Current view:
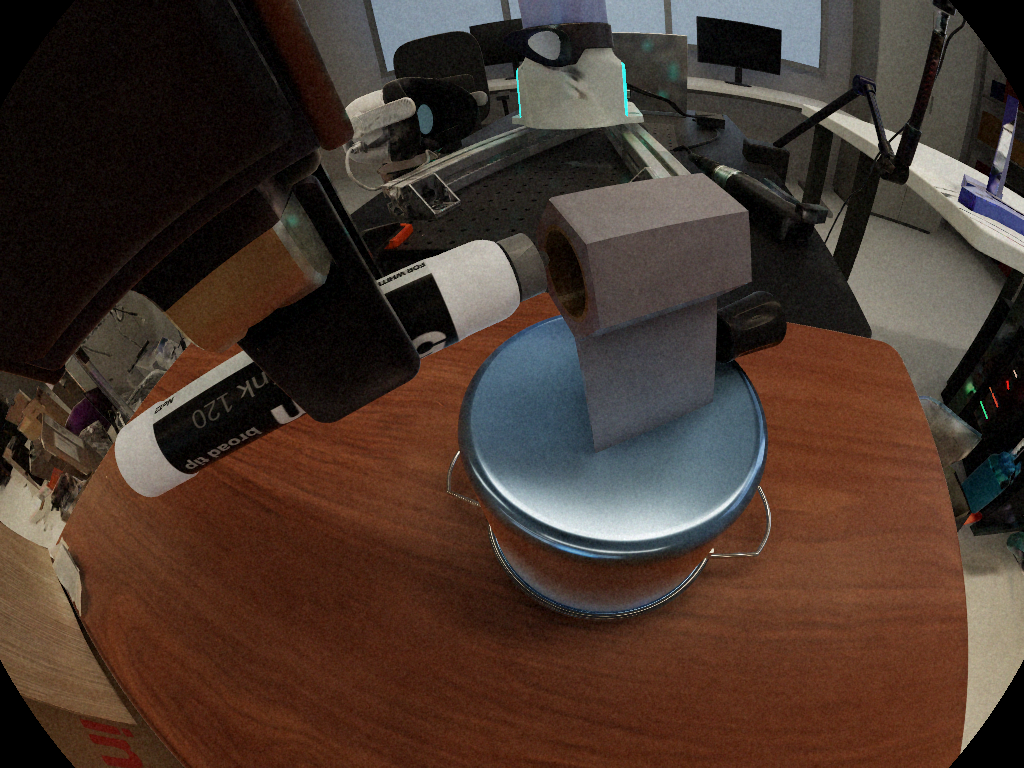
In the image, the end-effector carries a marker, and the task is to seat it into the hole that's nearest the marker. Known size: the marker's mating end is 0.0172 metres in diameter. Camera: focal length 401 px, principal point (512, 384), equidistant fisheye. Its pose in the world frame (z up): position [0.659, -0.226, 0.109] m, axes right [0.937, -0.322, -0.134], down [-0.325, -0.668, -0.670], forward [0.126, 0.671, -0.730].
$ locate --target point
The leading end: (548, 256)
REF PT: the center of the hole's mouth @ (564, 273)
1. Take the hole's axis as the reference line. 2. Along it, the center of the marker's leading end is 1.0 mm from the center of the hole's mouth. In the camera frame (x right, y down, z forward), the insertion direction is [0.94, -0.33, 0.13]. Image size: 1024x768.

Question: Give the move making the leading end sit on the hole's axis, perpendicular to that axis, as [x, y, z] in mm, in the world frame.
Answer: [0.0, -5.4, -1.5]

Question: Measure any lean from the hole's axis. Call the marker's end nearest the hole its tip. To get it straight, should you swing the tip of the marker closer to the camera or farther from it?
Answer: closer

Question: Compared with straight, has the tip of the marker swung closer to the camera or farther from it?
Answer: farther

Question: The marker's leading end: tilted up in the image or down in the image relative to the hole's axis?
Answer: Up

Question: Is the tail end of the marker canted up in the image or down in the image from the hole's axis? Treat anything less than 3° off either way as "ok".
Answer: Down

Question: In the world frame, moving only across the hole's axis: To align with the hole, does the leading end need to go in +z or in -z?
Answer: -z

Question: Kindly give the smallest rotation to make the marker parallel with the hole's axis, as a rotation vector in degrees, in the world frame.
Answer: [0, 3, -6]

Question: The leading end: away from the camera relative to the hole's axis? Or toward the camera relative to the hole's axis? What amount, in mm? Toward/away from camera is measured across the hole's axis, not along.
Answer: 3.7 mm away

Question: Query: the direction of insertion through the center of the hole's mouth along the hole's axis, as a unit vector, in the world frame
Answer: [1.00, 0.00, 0.00]

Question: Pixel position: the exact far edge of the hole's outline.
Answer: (551, 276)

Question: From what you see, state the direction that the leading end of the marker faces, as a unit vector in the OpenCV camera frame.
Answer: [0.89, -0.42, 0.15]

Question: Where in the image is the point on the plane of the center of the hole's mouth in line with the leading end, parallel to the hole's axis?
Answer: (552, 255)

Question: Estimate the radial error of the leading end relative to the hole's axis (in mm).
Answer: 5.6
